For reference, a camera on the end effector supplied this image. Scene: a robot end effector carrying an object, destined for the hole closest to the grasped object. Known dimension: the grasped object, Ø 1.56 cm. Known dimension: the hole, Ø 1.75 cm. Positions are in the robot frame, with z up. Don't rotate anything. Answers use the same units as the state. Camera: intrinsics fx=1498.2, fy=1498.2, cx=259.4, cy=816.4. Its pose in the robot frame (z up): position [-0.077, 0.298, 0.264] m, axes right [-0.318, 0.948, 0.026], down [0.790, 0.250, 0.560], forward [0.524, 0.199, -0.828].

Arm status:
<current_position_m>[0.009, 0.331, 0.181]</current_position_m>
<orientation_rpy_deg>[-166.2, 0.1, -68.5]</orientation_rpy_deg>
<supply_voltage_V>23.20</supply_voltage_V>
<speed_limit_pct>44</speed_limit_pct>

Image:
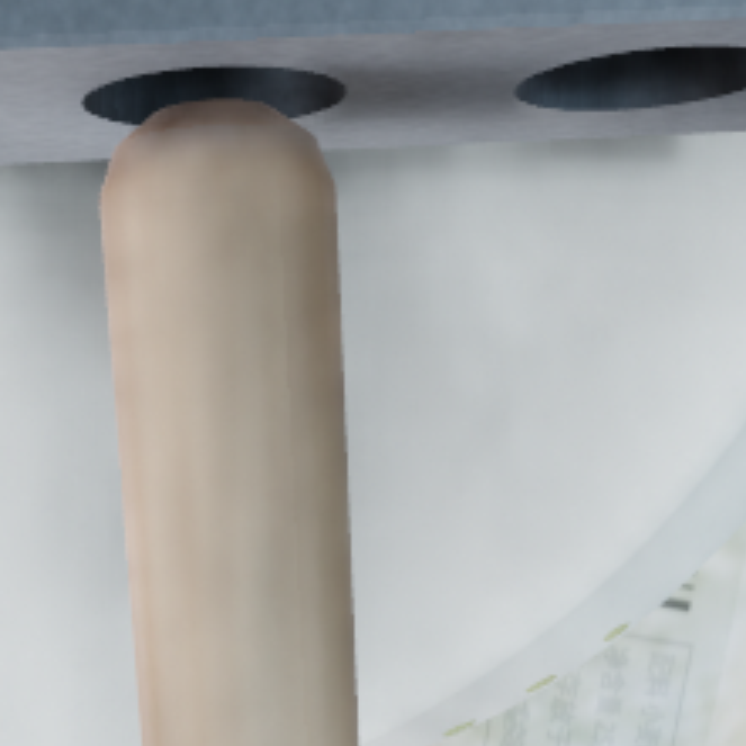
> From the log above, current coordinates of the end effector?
[0.009, 0.331, 0.181]

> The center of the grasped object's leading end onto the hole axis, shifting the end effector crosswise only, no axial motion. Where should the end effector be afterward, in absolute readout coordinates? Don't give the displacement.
[0.010, 0.331, 0.179]
